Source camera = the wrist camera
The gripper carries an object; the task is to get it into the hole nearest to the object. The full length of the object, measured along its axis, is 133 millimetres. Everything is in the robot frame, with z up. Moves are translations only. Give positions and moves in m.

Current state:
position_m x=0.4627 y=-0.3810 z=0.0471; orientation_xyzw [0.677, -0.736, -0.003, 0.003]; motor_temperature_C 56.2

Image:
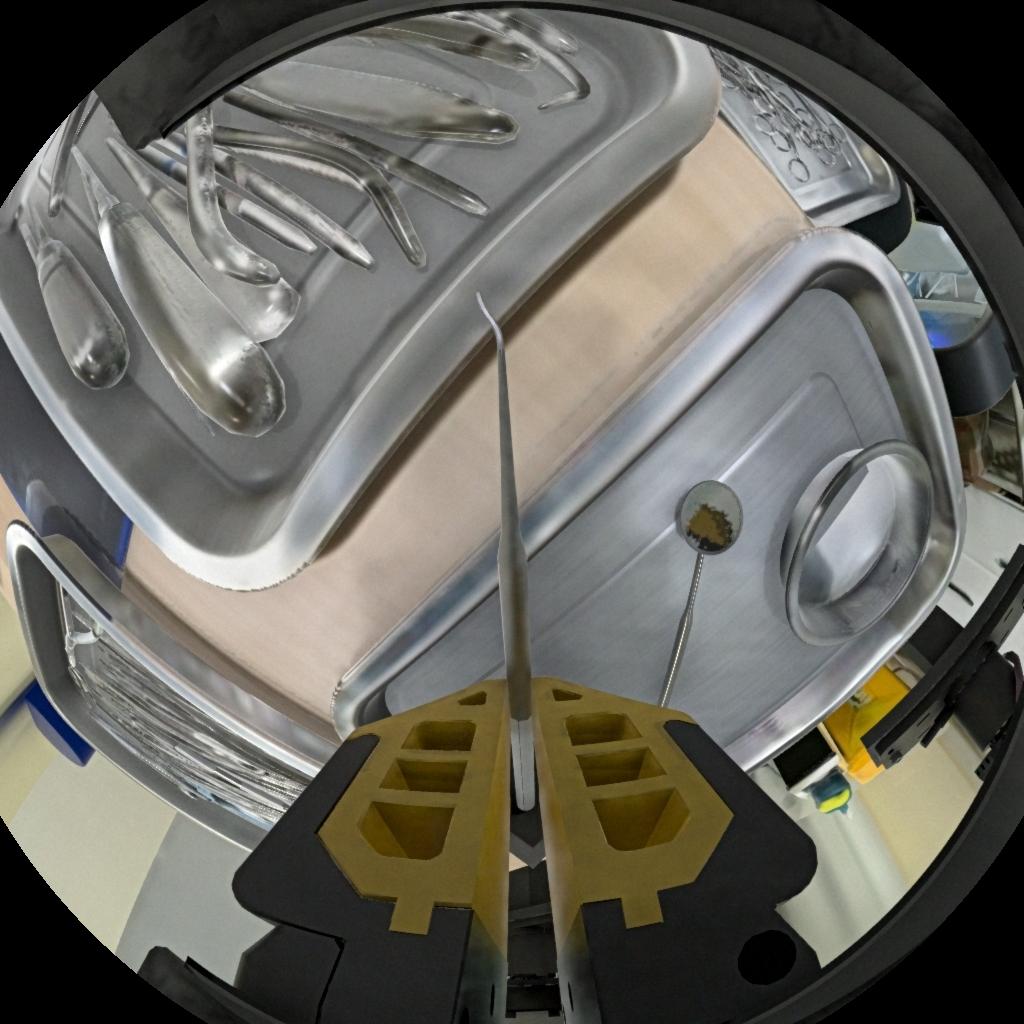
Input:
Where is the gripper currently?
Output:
x=0.4627 y=-0.3810 z=0.0471
